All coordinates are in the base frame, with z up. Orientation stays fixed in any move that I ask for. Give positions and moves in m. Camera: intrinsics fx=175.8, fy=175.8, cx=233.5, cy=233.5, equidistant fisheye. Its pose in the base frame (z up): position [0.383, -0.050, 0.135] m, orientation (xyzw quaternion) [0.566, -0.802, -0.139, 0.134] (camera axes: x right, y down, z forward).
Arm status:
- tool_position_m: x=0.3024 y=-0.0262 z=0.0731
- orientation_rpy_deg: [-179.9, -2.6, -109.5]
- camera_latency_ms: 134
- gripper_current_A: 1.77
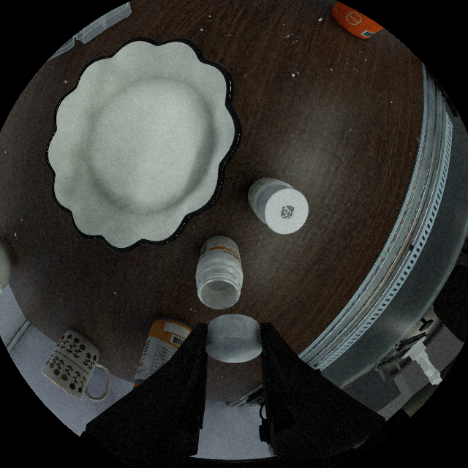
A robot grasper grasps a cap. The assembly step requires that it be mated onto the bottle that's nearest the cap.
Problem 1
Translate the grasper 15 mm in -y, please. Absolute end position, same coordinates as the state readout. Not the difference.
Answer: x=0.3024 y=-0.0412 z=0.0731

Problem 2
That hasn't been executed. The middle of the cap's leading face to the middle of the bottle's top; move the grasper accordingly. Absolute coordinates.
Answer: x=0.3171 y=-0.0228 z=0.0563
